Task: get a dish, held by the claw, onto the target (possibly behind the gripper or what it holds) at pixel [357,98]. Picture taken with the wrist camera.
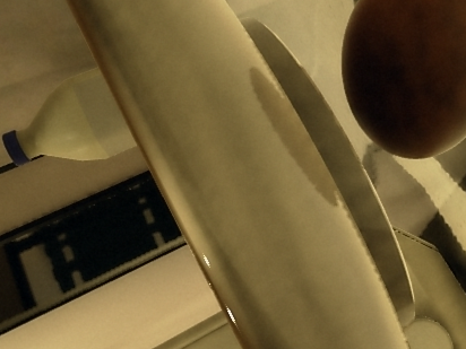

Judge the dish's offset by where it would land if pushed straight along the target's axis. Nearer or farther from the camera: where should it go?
nearer

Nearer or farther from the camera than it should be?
farther

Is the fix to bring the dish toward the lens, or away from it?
Toward the lens, 5 mm.

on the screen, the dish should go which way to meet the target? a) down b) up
b

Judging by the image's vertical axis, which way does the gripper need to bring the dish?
Up

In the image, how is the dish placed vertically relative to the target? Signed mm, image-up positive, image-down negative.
-14 mm

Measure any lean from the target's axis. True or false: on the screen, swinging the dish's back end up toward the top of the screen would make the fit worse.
False

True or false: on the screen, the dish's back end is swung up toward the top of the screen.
False

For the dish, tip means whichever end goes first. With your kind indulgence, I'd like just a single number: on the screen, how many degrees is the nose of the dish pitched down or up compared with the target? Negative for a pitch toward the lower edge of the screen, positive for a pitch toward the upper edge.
+2°
